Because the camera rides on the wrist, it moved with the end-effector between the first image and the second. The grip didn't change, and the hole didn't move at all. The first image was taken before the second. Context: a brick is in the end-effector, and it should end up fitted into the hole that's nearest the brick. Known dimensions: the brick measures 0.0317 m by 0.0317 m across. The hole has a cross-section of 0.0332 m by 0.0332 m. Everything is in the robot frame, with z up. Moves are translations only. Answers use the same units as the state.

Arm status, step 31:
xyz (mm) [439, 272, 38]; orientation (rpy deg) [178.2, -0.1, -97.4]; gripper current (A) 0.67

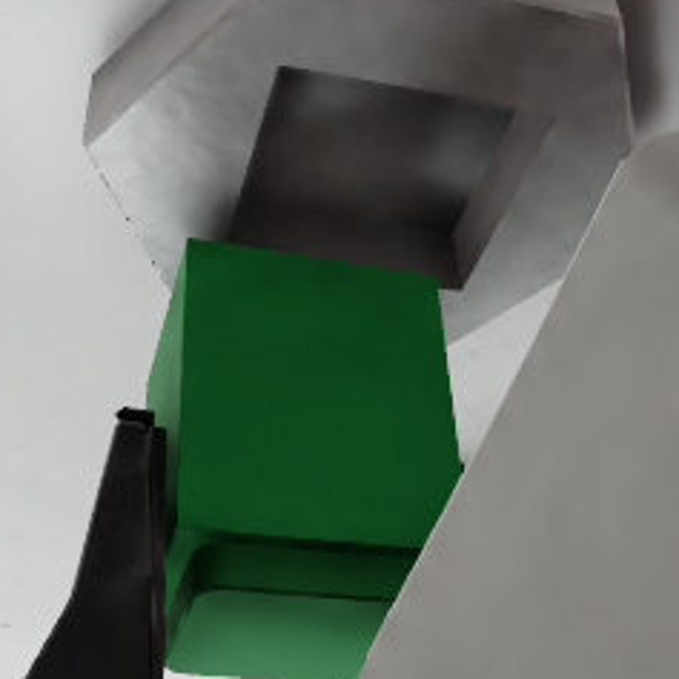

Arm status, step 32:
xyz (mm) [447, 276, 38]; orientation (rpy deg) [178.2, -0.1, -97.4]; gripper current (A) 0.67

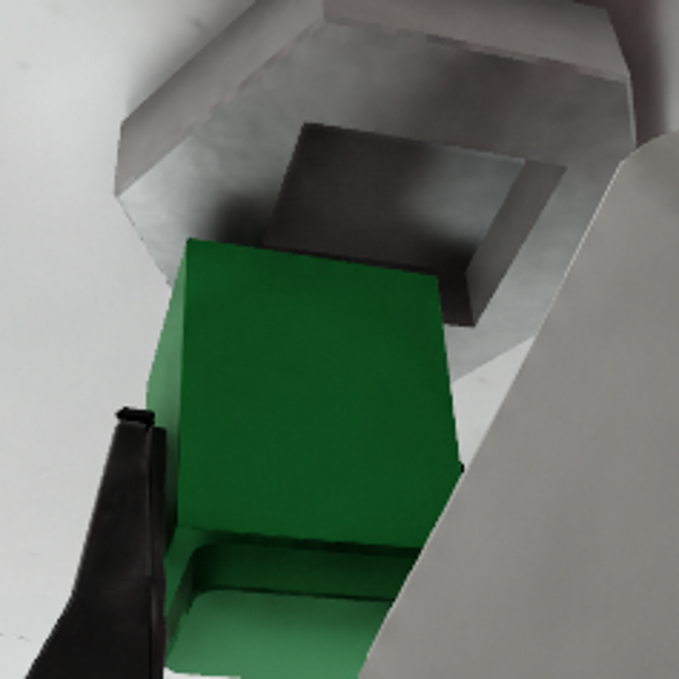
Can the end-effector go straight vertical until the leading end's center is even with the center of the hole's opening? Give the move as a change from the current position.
[0, 0, -6]
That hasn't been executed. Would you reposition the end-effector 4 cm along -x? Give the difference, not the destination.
[-40, 0, 0]
